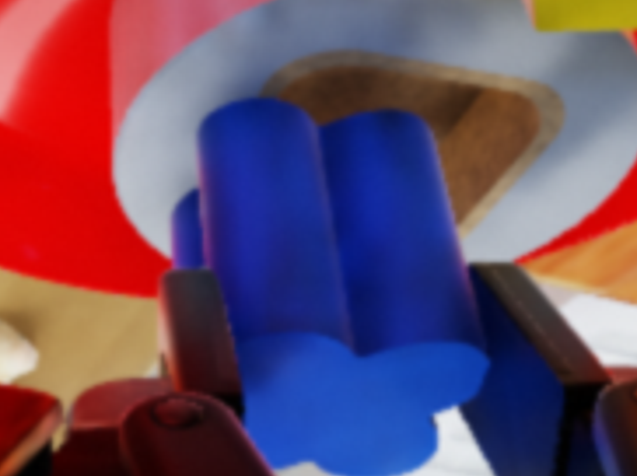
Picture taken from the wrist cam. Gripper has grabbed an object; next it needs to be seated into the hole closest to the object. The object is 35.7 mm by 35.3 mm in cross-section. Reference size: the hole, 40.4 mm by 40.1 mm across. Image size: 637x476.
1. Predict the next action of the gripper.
Tilt the object's rear end 5° further from the camera, pivoting on its leading end. Twist it 6° clockwise, as seen from its rear end. Shift the object 12 mm to the right. Then guide it straight in.

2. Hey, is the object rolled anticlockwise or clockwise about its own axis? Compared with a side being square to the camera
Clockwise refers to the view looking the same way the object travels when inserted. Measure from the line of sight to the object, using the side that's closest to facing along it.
clockwise

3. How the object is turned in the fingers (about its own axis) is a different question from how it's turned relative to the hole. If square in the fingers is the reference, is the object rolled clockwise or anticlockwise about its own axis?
clockwise

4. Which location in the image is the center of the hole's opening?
[375, 165]

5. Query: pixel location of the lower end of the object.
[297, 185]

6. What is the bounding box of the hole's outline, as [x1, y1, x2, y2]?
[205, 53, 567, 254]

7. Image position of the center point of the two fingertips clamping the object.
[334, 326]

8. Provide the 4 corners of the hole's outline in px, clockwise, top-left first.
[302, 53], [567, 101], [434, 254], [205, 221]

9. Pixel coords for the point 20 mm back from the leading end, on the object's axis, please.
[314, 293]

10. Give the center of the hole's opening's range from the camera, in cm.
19.4 cm

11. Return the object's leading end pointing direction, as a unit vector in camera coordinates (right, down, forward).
[-0.03, -0.78, 0.63]

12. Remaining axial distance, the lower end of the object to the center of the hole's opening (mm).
2 mm

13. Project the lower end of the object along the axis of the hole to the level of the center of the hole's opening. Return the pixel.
[296, 176]

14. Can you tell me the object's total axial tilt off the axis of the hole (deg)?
5°
